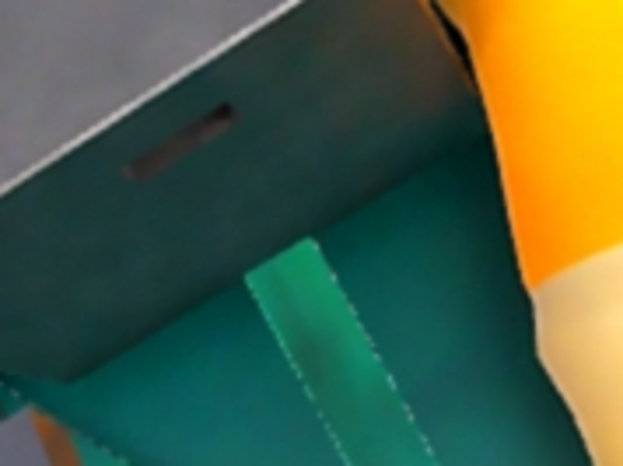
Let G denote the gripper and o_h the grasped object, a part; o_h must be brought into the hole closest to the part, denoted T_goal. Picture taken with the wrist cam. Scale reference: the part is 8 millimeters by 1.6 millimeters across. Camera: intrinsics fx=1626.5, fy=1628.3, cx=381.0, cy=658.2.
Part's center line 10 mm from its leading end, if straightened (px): (324, 342)
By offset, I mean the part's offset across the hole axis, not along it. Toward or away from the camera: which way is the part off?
Toward the camera
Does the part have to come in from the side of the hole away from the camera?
No
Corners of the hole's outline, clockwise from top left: (117, 171), (226, 101), (245, 118), (140, 184)
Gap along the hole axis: 0.016 m
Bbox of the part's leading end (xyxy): [243, 234, 313, 278]
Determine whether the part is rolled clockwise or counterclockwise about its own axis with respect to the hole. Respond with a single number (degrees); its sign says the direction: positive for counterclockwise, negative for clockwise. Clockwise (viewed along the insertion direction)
-4
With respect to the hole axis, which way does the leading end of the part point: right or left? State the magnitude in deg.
1° left
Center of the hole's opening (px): (181, 144)
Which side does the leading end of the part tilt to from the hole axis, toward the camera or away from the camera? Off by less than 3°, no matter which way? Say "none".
none
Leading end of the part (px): (278, 256)
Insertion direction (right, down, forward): [-0.47, -0.88, 0.02]
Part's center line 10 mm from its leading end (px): (325, 341)
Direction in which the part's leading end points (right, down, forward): [-0.48, -0.88, 0.02]
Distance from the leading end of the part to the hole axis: 0.004 m
